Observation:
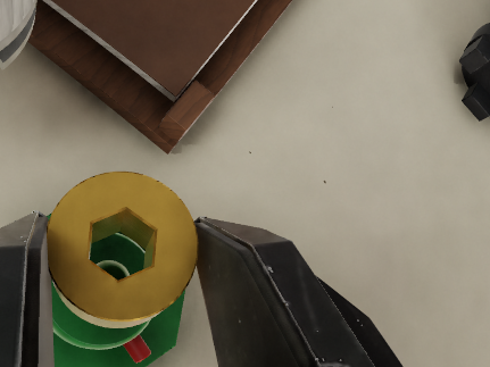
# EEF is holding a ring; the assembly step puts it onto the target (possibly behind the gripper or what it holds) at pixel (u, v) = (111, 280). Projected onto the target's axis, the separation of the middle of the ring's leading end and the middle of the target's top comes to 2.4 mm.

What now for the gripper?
Swing the ring's tail end 6° right and 2° toward the bottom of the picture, pivoting on its leading end. Shift the ring 3.4 mm toward the bottom of the picture. Then guide it straight on.

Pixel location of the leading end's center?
(116, 262)

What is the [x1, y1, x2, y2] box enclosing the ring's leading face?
[50, 198, 182, 328]

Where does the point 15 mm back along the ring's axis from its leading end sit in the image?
(121, 246)

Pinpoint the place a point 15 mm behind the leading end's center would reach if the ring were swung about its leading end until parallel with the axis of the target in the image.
(130, 250)

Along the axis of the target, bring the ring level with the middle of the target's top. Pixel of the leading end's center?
(114, 263)

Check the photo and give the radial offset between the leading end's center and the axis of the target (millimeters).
3.4 mm
